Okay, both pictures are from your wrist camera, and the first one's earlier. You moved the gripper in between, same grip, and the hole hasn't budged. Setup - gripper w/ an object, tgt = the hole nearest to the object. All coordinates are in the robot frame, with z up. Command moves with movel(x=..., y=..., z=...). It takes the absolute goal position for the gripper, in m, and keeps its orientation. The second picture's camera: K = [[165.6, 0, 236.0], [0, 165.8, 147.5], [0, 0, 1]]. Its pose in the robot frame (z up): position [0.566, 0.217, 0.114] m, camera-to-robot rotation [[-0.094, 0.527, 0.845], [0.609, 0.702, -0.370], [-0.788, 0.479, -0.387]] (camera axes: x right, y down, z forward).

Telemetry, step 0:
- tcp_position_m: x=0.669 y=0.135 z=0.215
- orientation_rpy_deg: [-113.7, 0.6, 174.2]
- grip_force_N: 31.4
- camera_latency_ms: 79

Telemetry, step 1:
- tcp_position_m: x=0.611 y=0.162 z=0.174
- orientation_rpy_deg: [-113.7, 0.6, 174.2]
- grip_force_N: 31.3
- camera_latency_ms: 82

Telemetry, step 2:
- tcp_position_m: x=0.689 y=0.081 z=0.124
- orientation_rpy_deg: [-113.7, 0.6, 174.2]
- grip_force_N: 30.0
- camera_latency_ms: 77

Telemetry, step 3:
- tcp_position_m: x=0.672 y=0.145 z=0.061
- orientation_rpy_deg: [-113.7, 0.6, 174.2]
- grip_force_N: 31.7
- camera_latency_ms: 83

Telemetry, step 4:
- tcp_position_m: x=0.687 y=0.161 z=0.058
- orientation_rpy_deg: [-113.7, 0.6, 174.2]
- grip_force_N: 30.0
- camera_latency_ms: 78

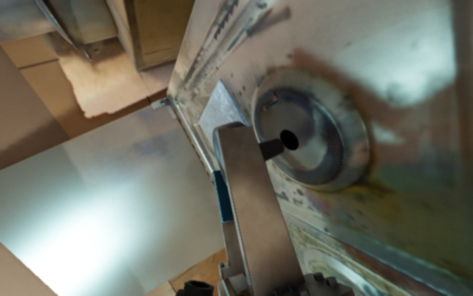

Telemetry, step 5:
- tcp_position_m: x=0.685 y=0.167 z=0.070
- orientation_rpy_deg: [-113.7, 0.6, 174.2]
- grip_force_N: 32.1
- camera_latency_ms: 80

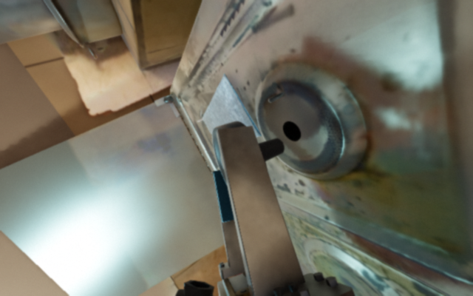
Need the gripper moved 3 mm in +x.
movel(x=0.688, y=0.167, z=0.070)
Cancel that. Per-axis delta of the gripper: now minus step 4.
x=-0.002 y=0.006 z=0.012
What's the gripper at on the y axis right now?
0.167
